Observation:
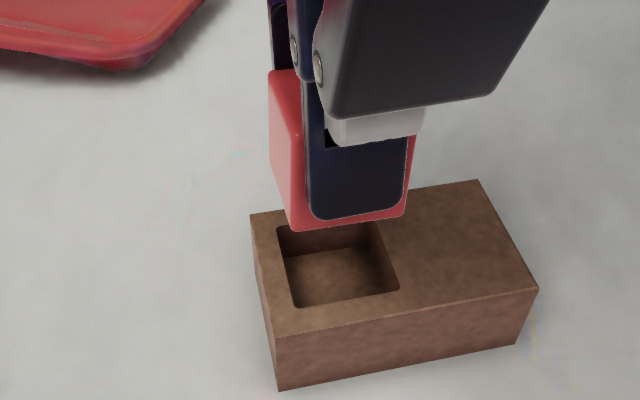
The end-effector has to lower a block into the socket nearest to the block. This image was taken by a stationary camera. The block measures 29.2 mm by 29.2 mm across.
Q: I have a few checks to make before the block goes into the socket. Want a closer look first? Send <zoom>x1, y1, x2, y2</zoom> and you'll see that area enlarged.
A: <zoom>170, 70, 460, 360</zoom>
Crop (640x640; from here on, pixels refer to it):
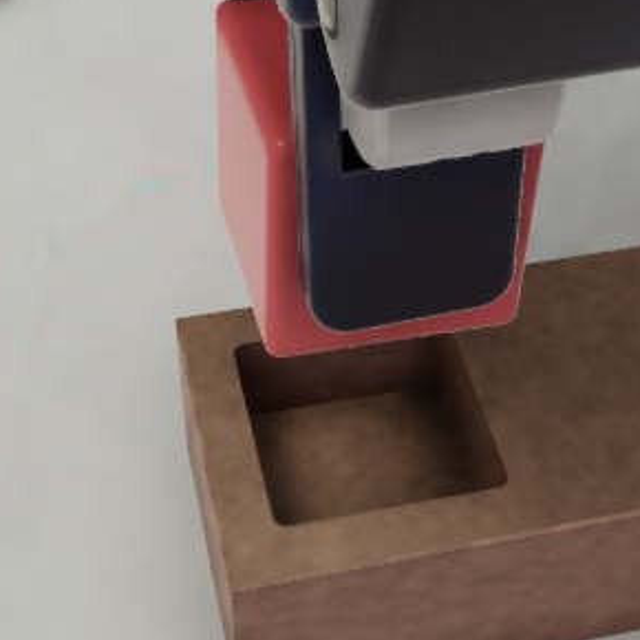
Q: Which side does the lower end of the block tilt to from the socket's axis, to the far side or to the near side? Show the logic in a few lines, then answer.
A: If it were straight, the block would be seen about 45° from end-on
It's seen about 50° from end-on
Its tail end leans 50 - 45 = 5° to the far side, so its lower end points to the near side
Answer: near side
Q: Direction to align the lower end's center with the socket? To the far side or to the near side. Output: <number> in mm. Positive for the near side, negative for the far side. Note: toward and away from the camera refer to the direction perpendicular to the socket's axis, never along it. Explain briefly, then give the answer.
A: Lower end at (360, 263), socket at (365, 412)
Gap along the axis ≈ 24.1 mm
Pushed straight in, it lands at (355, 392)
Its miss has a component of 20.0 px to the far side
Scale that way ≈ 5.98 px/mm
Offset = 20.0 / 5.98 = 3.3 mm
Answer: +3.3
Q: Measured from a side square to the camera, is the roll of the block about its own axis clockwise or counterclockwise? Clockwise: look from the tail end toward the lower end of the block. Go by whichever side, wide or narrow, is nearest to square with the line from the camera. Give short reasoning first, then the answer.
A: Across its lower end, its midline runs from (240, 279) to (476, 247)
Square to the camera, that would run from (238, 254) to (483, 271)
So it's rolled about 18° counterclockwise
Answer: counterclockwise
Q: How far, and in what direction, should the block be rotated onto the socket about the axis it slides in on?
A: 2 degrees clockwise
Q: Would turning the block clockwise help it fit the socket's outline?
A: Yes.
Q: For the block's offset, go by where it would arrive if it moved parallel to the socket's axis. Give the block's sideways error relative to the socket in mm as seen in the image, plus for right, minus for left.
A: -1.5 mm
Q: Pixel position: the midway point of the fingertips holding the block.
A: (366, 203)
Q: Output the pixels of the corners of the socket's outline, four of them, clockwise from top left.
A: (231, 345), (445, 311), (511, 485), (275, 528)
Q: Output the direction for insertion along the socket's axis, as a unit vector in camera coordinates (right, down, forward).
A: [-0.02, 0.69, 0.72]
